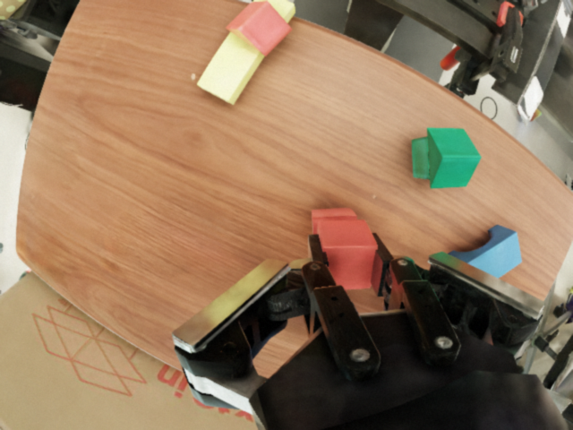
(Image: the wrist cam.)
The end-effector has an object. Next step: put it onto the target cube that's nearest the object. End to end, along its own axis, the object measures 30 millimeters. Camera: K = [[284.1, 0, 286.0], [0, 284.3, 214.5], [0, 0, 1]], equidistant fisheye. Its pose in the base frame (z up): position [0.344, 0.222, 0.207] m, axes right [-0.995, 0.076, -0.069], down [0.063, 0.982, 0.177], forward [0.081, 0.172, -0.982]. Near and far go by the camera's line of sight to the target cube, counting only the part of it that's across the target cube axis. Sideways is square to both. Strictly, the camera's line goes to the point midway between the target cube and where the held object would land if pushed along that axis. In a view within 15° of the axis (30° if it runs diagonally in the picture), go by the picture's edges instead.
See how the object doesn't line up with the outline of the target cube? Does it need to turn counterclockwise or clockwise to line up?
counterclockwise

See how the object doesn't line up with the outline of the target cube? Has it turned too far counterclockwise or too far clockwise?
clockwise

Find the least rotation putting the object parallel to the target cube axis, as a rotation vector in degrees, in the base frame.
[15, 2, 0]

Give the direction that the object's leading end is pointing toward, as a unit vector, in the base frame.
[0.04, -0.27, -0.96]

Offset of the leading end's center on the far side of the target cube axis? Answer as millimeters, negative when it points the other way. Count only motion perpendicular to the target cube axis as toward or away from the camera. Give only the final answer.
-0.1

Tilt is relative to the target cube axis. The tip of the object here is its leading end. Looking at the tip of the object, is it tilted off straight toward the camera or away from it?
Toward

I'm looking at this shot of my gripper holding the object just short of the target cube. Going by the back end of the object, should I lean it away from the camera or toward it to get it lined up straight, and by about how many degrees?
Toward the camera, 15.4°

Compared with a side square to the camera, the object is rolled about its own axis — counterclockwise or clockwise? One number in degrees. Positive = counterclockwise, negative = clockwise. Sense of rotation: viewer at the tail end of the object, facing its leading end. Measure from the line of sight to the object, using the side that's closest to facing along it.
-19.0

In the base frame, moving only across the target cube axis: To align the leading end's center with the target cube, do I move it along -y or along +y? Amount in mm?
0.7 mm +y

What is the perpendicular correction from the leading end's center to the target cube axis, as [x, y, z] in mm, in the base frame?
[1.9, 0.7, 0.0]

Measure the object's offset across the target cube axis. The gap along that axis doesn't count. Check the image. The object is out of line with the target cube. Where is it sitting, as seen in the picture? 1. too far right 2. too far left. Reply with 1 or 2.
1

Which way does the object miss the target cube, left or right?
right
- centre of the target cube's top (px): (335, 238)
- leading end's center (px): (339, 240)
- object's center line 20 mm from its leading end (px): (345, 258)
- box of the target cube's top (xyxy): [312, 214, 358, 261]
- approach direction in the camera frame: [0.07, -0.18, 0.98]
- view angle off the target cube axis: 16.1 deg
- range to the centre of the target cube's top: 18.4 cm
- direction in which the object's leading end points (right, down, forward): [0.00, -0.43, 0.90]
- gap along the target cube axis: 6.9 mm
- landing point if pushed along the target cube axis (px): (338, 237)
